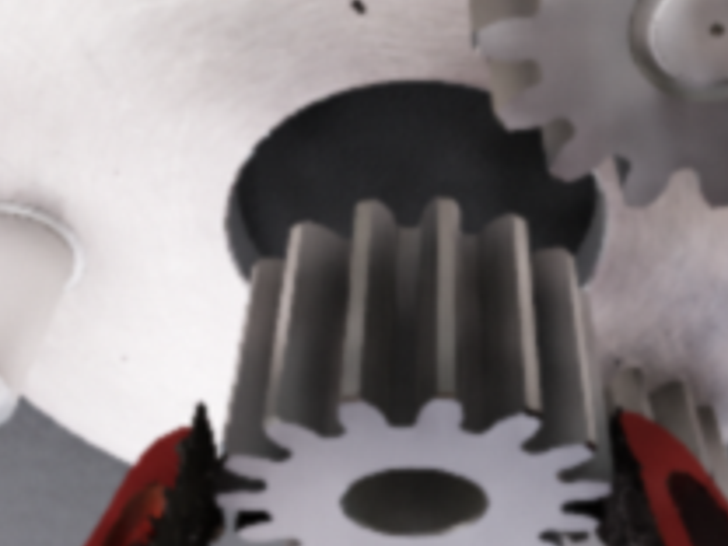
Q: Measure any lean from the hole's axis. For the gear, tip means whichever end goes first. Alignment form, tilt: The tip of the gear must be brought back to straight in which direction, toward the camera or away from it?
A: The tip must be brought back 7° away from the camera.
